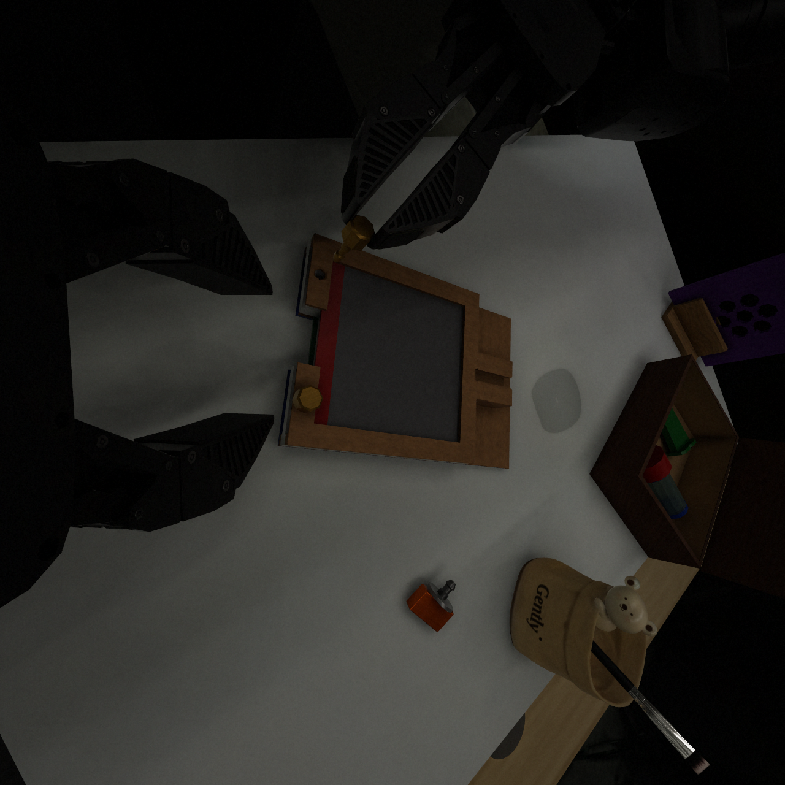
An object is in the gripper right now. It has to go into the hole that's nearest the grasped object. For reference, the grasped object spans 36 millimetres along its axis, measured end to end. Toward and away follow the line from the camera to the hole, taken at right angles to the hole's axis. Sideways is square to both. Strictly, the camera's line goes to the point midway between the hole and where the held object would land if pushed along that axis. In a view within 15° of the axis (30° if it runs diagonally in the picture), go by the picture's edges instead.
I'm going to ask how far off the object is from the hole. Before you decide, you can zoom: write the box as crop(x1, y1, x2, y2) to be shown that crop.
crop(280, 200, 380, 300)
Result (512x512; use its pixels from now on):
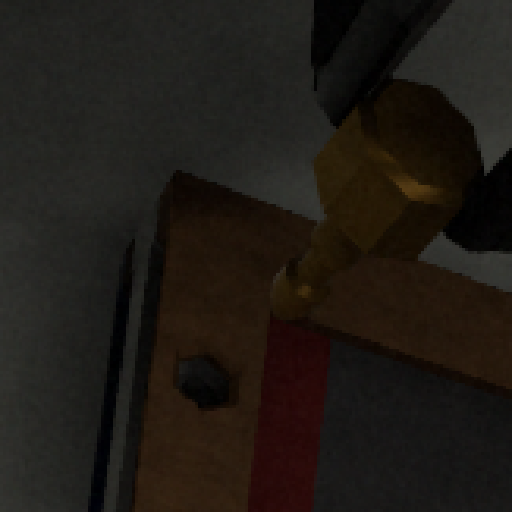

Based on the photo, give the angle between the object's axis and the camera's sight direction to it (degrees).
42

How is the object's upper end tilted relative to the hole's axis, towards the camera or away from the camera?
Away

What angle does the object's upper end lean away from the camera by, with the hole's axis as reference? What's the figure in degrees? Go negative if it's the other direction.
8

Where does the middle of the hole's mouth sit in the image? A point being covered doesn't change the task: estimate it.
(206, 377)

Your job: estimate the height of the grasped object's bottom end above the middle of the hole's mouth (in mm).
22.3

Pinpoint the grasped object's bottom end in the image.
(280, 312)

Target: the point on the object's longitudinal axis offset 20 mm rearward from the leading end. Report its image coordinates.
(356, 221)

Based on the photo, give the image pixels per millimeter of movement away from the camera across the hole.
6.5

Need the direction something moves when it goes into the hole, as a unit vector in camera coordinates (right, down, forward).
[-0.49, 0.14, 0.86]

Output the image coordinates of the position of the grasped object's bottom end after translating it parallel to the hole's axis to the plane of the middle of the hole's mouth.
(219, 386)
